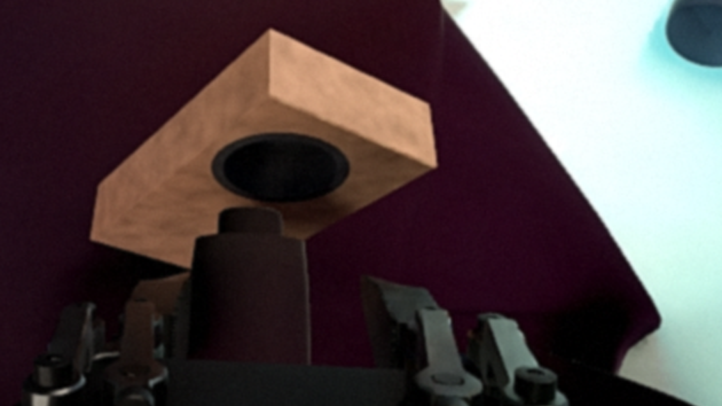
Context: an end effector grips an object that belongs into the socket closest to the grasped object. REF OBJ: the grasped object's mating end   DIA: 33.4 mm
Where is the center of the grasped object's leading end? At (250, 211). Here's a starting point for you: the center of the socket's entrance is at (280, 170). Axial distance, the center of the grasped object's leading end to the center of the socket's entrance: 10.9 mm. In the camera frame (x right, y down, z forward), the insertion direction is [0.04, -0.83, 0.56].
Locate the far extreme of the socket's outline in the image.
(278, 197)

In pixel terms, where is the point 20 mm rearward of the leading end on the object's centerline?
(248, 279)

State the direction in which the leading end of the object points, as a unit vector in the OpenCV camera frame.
[0.03, -0.96, 0.29]

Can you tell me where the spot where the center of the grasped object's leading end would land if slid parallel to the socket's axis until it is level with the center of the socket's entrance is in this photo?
(251, 179)

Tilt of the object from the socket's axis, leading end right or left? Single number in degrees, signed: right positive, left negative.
0

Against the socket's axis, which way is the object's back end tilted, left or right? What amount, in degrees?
0 deg

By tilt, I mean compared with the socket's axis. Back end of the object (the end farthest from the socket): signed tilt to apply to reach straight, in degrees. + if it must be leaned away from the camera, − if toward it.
-17°

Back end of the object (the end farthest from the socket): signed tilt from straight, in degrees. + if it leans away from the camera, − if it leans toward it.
17°

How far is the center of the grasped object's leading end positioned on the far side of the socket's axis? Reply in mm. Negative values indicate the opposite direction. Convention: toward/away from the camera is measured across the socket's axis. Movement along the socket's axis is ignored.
5.7

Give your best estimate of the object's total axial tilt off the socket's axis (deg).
17
